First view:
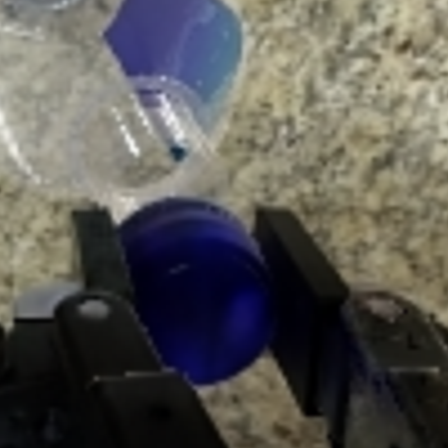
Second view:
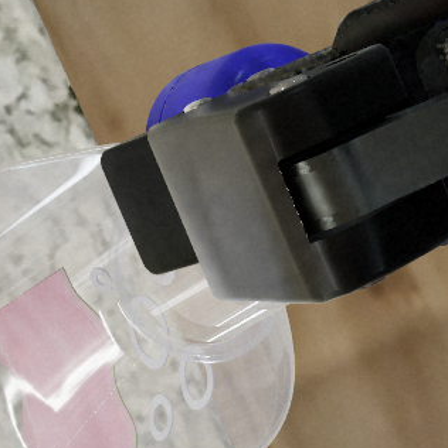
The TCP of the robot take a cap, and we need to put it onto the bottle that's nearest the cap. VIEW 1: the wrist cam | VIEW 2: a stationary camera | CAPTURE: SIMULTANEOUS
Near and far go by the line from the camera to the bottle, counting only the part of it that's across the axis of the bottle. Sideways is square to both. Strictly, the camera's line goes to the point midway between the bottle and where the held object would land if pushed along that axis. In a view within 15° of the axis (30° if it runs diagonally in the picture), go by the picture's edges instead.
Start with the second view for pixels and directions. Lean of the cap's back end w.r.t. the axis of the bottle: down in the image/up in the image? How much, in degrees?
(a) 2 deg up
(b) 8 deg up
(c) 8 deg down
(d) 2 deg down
c
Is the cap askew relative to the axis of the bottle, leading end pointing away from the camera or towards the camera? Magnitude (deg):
Towards, 5 deg
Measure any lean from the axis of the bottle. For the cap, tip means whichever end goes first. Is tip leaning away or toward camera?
toward
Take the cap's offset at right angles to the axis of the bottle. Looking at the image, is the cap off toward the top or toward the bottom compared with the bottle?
It's off toward the top of the image.
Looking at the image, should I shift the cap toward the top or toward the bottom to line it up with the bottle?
Shift it toward the bottom of the image.
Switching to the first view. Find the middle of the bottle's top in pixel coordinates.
[165, 195]
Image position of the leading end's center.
[178, 267]
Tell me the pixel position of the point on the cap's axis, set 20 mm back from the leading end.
[200, 325]
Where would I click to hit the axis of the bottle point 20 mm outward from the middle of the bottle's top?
[197, 256]
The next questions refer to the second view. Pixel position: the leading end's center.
[222, 158]
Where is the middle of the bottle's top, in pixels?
[253, 234]
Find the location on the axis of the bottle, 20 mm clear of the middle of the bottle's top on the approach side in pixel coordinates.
[311, 197]
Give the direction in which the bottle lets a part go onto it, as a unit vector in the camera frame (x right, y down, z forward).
[-0.45, 0.30, 0.84]
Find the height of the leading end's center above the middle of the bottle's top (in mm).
5.8 mm
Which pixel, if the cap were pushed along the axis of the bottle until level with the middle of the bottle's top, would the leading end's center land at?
[206, 170]
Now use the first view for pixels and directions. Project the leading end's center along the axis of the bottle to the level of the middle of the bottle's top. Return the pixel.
[170, 249]
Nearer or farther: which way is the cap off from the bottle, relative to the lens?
Farther
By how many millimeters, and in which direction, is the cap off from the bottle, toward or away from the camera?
12.3 mm away from the camera
